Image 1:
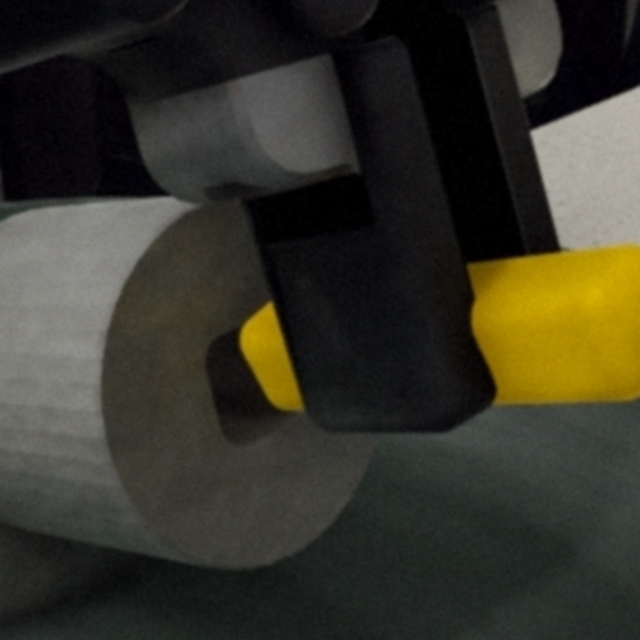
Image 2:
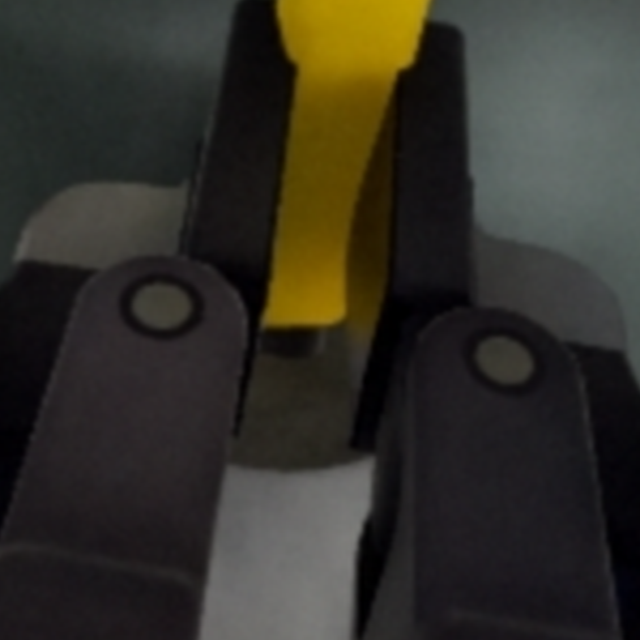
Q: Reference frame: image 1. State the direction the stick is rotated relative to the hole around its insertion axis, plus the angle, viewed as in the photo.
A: counterclockwise, 14°
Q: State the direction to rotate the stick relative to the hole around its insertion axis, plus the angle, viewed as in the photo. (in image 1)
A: clockwise, 14°
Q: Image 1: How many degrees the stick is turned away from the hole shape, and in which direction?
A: 14° counterclockwise
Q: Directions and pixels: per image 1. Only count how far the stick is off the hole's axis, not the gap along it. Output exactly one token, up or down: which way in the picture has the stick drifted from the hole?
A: up
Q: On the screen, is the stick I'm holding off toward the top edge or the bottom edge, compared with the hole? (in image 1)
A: top
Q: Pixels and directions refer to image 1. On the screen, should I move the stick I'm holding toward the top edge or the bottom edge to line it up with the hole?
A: bottom
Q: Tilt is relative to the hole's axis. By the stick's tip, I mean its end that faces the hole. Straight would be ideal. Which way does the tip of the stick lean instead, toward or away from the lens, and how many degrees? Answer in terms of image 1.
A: Away from the lens, 2°
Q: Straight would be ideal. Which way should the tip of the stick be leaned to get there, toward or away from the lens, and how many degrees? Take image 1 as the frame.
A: Toward the lens, 2°
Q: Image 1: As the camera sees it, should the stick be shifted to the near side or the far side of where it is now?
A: the far side
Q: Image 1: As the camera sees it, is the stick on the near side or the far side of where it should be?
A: the near side
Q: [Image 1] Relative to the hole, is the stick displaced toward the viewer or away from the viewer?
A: Toward the viewer
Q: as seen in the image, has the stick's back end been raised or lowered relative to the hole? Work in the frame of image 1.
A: it's been raised.
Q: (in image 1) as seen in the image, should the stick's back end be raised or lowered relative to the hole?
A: it should be lowered.
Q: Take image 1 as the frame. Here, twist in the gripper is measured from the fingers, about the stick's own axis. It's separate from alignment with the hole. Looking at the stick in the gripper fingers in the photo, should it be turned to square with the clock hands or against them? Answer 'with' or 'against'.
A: with
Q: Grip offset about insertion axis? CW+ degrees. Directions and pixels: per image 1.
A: -14°
